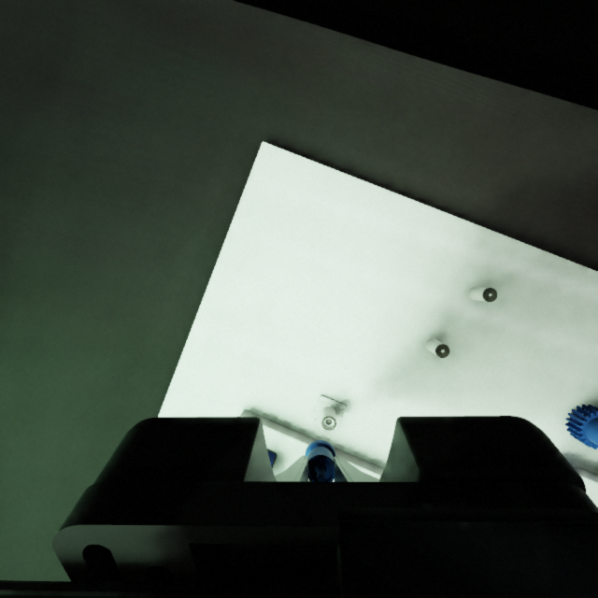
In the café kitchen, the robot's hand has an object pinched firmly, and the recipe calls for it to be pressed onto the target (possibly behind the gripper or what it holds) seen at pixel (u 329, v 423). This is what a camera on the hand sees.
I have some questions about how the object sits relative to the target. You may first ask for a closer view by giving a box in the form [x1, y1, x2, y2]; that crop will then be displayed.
[270, 400, 380, 510]
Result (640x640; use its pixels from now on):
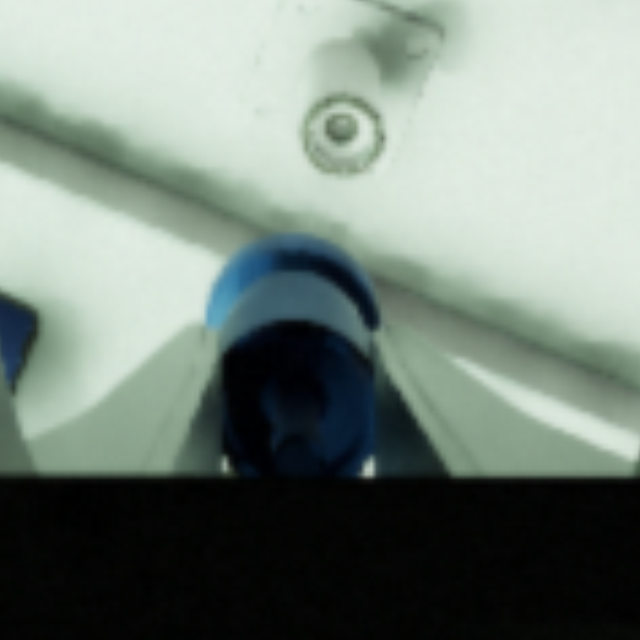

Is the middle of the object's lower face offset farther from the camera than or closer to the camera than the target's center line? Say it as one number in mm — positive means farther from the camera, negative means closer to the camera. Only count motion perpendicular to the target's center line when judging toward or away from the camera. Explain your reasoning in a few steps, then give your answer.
Leading end at (293, 317), target at (342, 137)
Gap along the axis ≈ 33.3 mm
Pushed straight on, it lands at (295, 141)
Its miss has a component of 4.1 px farther from the camera
Scale that way ≈ 9.76 px/mm
Offset = 4.1 / 9.76 = 0.4 mm
Final answer: 0.4

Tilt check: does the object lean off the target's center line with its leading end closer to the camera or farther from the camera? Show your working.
Leading end at (293, 317)
20 mm back along its center line: (297, 446)
If it were straight, that would be at (292, 463)
The difference has a component of 16.4 px closer to the camera
At about 13.35 px/mm, that's 16.4 / 13.35 = 1.2 mm
Its back end leans asin(1.2 / 20) = 3° that way, so its leading end points farther from the camera
Final answer: Farther
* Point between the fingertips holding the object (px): (287, 371)
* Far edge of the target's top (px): (343, 179)
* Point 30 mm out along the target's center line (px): (349, 292)
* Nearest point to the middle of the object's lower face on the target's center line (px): (350, 313)
